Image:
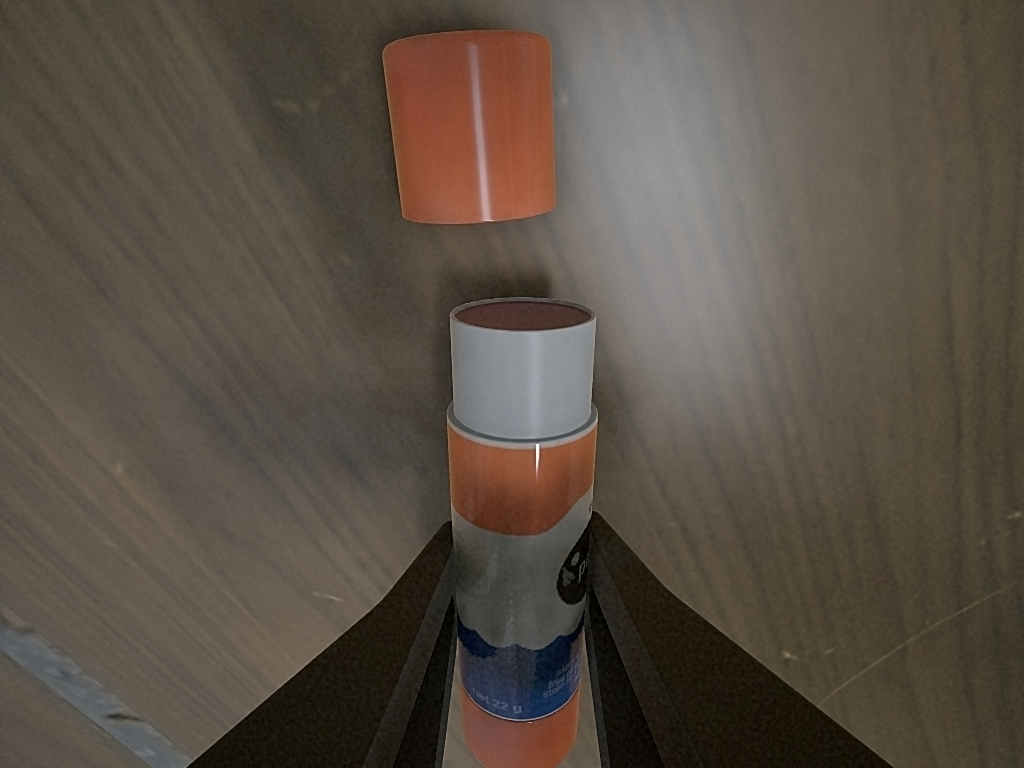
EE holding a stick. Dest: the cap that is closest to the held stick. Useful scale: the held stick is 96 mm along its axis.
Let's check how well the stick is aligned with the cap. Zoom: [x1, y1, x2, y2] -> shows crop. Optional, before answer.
[200, 90, 810, 700]
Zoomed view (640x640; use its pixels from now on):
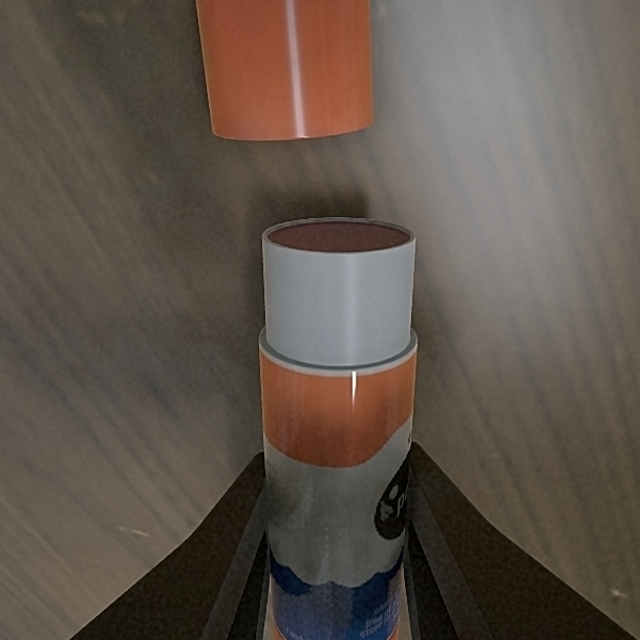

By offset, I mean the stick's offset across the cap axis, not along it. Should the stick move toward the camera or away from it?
away

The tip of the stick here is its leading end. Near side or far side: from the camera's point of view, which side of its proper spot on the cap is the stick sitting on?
Near side

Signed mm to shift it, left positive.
6.4 mm

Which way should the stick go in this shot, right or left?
It should go left.

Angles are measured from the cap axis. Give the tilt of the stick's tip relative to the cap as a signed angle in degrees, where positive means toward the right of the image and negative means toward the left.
+3.3°

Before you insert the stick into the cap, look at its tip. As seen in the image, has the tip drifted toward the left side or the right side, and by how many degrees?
The right side, 3.3 degrees

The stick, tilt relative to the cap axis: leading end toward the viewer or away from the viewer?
Away

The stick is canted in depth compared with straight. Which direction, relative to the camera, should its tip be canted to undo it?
Toward the camera

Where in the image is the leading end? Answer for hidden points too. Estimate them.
[338, 232]

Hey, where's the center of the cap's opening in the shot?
[293, 125]

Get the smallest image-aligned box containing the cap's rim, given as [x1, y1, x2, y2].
[218, 115, 367, 139]

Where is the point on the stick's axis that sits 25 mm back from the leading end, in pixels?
[337, 373]

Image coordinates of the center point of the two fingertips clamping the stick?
[336, 469]

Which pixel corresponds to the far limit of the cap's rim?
[294, 115]

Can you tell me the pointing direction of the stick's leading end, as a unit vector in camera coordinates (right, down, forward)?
[0.00, -0.93, -0.36]

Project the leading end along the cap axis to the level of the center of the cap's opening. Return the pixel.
[334, 138]

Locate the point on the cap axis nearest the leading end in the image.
[299, 209]

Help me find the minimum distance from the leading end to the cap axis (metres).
0.0159
